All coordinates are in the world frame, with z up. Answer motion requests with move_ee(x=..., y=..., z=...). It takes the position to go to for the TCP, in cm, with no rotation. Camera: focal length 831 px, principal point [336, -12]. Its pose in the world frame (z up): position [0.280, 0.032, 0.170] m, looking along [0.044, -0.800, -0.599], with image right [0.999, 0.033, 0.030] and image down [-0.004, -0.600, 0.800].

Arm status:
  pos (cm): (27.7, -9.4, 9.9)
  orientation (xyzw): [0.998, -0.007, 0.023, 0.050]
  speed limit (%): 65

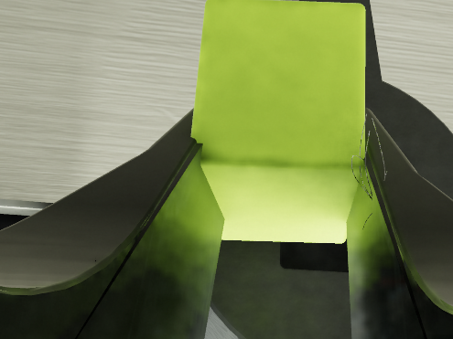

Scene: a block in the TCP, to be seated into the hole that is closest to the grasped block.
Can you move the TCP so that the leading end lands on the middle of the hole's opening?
move_ee(x=29.0, y=-12.7, z=9.2)
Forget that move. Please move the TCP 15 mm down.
move_ee(x=27.7, y=-9.4, z=8.4)
